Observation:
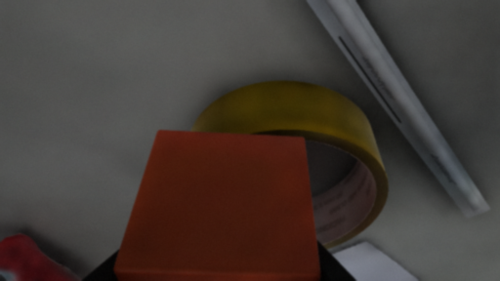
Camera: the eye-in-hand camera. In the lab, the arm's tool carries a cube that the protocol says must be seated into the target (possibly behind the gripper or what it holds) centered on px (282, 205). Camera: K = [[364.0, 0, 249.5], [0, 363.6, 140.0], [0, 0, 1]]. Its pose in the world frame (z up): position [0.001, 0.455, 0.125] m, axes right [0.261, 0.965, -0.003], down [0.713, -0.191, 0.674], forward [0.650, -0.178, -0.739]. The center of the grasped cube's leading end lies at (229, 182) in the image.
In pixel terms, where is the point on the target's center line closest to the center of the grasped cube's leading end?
(282, 215)

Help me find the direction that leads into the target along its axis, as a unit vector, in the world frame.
[0.00, 0.00, -1.00]

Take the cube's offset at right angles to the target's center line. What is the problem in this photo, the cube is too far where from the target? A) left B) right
A

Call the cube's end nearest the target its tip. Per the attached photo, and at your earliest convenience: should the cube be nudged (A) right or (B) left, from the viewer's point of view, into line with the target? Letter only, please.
A

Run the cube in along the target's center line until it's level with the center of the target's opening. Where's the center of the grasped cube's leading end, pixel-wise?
(230, 172)

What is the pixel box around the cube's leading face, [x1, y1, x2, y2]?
[157, 127, 305, 223]

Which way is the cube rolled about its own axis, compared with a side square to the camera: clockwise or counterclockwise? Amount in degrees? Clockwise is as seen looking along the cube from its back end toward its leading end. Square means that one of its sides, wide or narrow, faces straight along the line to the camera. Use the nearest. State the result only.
1 deg counterclockwise

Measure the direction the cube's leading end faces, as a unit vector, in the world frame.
[-0.01, 0.00, -1.00]

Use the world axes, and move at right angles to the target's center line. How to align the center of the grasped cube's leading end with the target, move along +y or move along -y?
+y

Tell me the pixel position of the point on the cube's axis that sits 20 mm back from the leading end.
(227, 227)

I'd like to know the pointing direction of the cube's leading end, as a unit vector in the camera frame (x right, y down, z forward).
[0.00, -0.68, 0.73]

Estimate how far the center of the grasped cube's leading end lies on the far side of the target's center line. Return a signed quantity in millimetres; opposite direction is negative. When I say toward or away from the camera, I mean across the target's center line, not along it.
-21

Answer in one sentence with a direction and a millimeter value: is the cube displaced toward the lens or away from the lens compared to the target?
It is displaced 21 mm toward the lens.
